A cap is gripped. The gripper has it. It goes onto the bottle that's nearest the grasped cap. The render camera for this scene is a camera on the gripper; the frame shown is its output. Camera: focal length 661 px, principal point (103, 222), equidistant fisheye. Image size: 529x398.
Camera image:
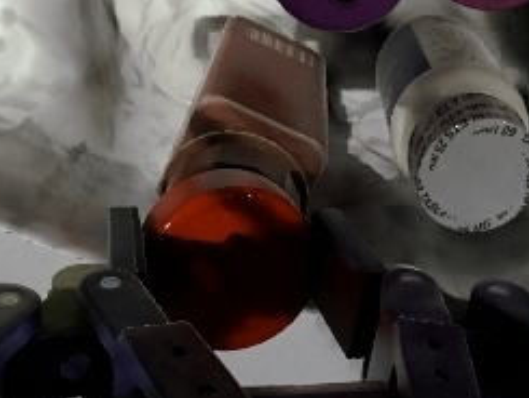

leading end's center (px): (222, 251)
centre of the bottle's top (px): (228, 224)
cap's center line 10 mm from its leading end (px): (229, 267)
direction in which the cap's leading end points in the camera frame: [0.00, -0.35, 0.94]
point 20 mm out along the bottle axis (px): (218, 270)
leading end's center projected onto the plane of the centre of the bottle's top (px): (228, 226)
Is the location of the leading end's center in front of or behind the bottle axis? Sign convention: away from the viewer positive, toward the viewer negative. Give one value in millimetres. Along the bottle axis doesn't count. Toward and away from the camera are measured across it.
0.5
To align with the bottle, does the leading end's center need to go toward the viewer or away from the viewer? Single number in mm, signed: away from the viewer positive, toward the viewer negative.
-0.5
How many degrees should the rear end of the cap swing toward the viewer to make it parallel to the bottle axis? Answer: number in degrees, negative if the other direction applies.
-17.3
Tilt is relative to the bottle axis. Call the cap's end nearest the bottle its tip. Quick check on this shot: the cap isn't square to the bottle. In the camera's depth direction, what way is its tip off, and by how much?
Away from the camera, 17.3°
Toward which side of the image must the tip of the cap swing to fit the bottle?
Right
